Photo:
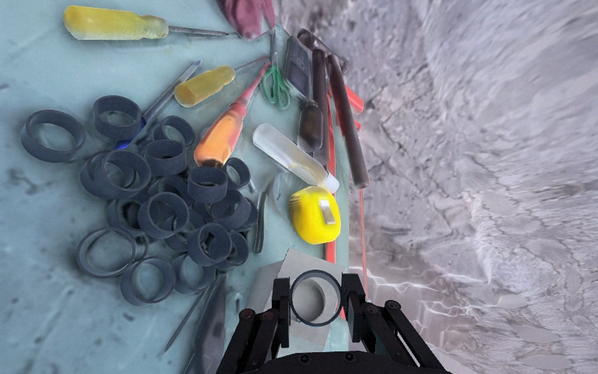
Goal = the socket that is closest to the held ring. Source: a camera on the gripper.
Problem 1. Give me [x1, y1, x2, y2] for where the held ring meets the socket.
[220, 204, 390, 374]
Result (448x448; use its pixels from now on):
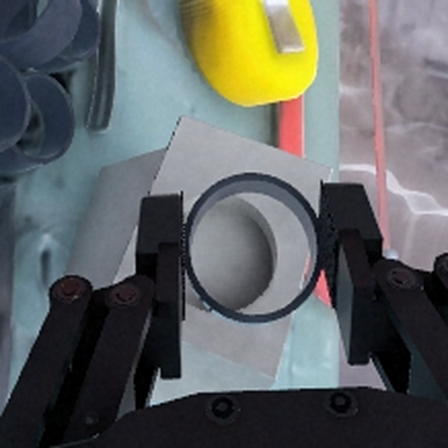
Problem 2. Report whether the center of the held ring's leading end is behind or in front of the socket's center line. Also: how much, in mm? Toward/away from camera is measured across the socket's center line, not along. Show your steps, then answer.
Leading end at (250, 253), socket at (218, 250)
Gap along the axis ≈ 41.2 mm
Pushed straight in, it lands at (232, 300)
Its miss has a component of 42.2 px toward the viewer
Scale that way ≈ 3.82 px/mm
Offset = 42.2 / 3.82 = 11.0 mm
Answer: 11.0 mm in front
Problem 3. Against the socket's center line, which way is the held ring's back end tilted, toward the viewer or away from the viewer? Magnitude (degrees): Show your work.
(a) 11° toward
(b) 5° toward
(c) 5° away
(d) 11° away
If it were straight, the held ring would be seen about 18° from end-on
It's seen about 7° from end-on
Its back end leans 18 - 7 = 11° toward the viewer, so its leading end points away from the viewer
Answer: a
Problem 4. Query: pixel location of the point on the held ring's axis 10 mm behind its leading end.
(252, 247)
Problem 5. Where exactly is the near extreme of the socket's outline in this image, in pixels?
(199, 309)
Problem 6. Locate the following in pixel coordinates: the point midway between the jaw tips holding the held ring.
(250, 212)
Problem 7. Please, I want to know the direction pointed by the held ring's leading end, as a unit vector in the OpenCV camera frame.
[0.01, 0.45, 0.89]
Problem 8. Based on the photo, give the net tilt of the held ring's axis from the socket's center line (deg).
11
